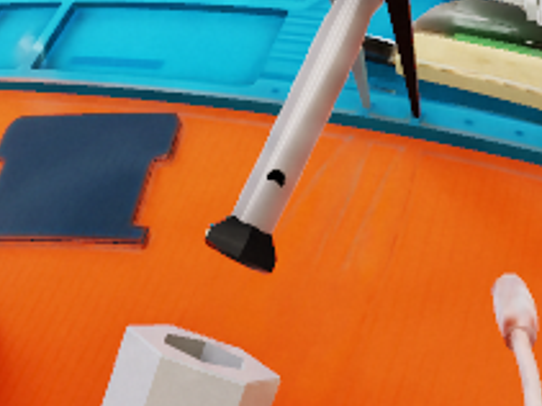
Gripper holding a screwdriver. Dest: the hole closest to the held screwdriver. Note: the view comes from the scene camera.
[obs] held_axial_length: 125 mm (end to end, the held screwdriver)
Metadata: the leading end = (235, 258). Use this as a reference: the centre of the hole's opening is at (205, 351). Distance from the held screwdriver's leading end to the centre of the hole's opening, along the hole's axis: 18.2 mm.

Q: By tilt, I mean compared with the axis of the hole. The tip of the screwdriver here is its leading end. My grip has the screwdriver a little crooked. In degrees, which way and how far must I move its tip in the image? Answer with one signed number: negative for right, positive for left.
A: -8°
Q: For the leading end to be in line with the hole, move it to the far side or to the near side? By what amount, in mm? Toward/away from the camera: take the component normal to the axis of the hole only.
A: Hard to tell from this view: probably between 6 mm to the near side and 4 mm to the far side. I'd look again from closer, or from another side.
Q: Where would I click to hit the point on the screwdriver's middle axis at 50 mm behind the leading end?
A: (350, 15)
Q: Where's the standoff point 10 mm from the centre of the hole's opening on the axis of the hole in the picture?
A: (222, 300)
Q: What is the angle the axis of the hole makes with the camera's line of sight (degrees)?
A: 78 degrees
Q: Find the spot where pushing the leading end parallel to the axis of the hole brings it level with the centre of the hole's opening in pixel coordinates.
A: (204, 350)
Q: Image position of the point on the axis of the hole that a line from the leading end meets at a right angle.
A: (236, 258)
